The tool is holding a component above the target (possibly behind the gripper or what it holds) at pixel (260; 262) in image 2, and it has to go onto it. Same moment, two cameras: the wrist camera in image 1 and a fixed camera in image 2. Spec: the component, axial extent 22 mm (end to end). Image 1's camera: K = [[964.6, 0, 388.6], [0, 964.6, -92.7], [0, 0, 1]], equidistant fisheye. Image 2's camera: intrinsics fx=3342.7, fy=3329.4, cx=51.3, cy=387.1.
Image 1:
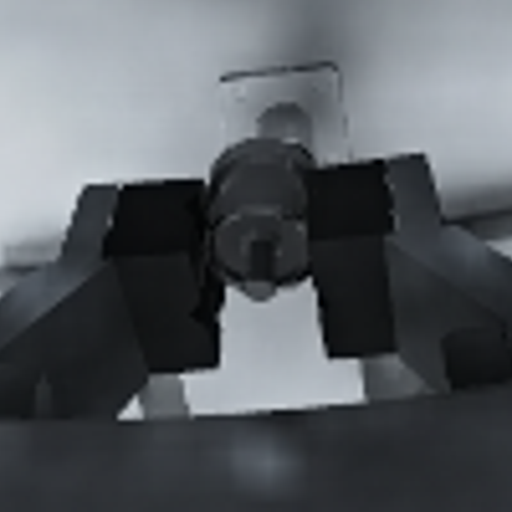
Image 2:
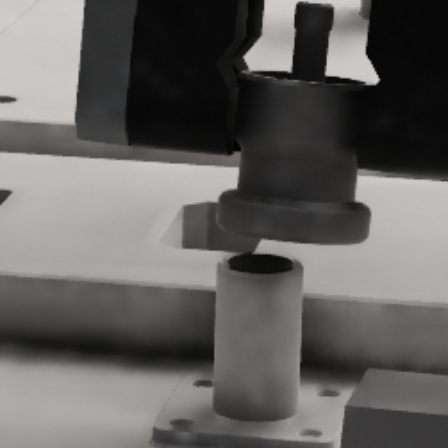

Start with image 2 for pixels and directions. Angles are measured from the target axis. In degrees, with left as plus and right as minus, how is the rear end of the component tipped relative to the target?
-3.8°
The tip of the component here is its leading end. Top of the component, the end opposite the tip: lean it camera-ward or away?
Camera-ward
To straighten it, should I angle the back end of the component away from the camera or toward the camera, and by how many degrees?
Toward the camera, 8.7 degrees
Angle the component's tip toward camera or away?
away
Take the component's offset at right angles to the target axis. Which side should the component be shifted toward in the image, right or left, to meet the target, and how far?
Left, 3 mm
